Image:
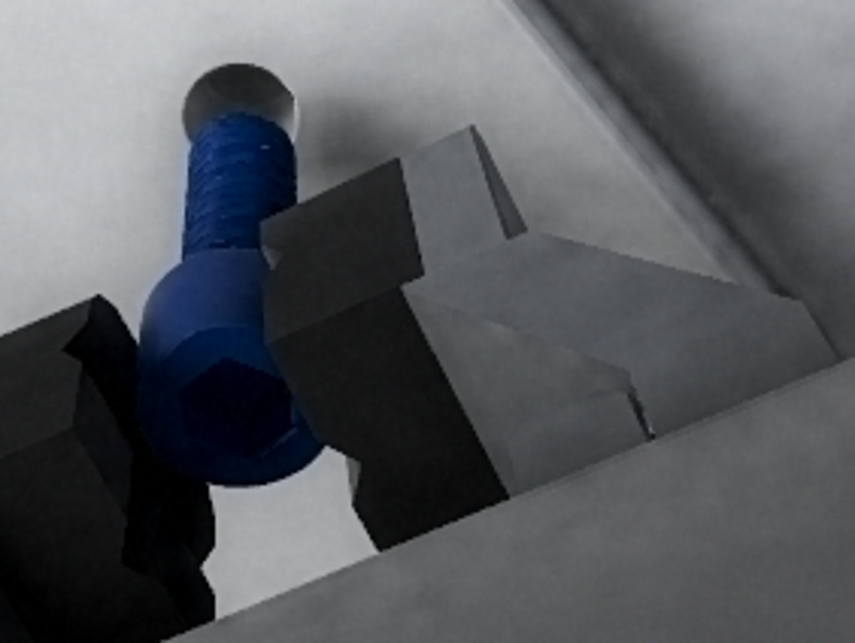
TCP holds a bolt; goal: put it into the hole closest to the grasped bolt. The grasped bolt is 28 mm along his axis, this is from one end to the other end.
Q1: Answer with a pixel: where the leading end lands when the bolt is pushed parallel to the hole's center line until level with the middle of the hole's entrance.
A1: (247, 118)

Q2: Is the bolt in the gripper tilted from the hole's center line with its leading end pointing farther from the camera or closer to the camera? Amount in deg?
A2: closer, 9°

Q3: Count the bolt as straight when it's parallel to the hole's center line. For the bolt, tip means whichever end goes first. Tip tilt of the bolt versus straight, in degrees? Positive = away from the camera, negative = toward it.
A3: -9°

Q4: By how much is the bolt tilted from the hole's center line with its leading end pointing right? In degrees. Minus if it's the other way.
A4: -3

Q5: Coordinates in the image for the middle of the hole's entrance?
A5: (240, 118)

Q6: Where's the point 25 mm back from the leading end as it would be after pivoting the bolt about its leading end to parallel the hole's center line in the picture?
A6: (221, 319)

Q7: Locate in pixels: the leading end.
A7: (242, 154)

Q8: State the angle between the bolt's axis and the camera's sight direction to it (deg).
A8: 33°

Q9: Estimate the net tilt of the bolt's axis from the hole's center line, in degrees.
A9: 9°
